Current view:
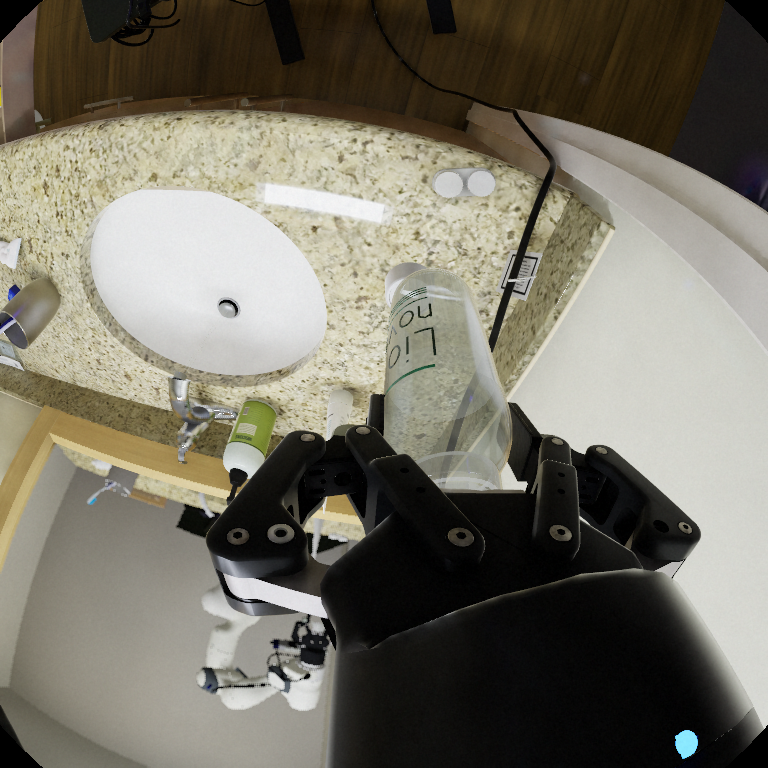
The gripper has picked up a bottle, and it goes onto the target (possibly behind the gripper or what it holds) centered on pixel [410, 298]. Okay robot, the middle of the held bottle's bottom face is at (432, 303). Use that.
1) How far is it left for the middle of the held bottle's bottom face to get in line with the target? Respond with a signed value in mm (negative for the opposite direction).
+15.2
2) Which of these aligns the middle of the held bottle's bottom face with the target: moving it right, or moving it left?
left
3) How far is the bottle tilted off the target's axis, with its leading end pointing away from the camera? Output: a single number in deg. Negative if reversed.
+2
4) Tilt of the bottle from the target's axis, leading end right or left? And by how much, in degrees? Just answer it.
1° left
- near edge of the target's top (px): (408, 277)
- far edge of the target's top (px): (411, 317)
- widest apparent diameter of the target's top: 48 px
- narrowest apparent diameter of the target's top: 39 px
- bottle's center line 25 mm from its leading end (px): (435, 324)
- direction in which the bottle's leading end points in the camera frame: [0.04, -0.71, 0.71]
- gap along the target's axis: 5.8 mm
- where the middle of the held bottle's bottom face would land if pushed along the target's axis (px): (432, 298)
